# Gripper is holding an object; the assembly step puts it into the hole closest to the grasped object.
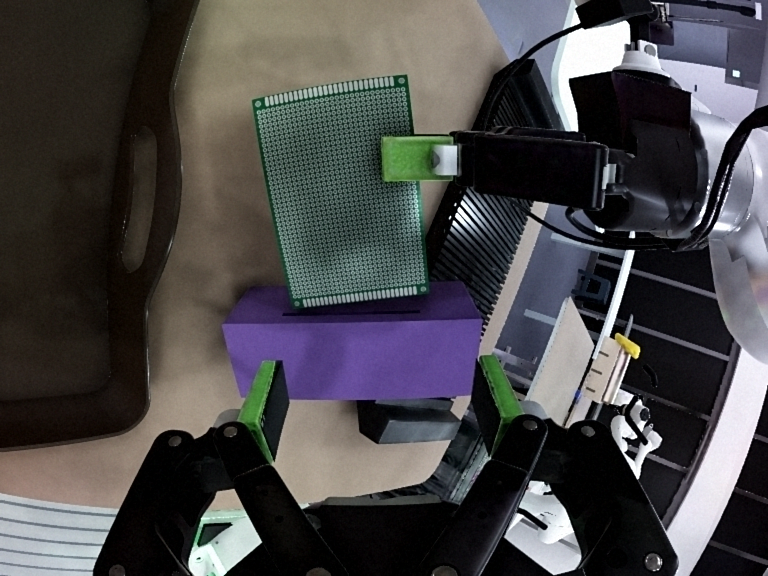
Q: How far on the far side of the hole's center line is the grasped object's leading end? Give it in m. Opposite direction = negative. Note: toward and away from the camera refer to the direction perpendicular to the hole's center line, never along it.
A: -0.001
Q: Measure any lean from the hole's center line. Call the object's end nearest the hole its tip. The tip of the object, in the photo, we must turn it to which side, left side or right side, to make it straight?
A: left
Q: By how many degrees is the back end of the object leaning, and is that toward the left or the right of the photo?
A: 6°, toward the left.
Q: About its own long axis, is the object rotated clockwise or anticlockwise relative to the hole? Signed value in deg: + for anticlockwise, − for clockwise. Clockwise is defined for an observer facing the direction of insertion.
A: 0
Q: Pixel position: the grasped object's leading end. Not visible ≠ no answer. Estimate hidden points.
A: (360,300)
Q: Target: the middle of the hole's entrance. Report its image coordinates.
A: (350,313)
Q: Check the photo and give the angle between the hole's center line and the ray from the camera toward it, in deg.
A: 63°
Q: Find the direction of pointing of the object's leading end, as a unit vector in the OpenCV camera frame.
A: [0.12, 0.91, 0.40]
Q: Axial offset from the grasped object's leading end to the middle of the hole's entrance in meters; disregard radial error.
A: 0.008 m
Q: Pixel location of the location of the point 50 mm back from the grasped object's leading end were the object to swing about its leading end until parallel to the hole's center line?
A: (355,215)
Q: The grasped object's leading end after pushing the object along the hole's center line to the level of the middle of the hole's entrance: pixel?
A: (360,313)
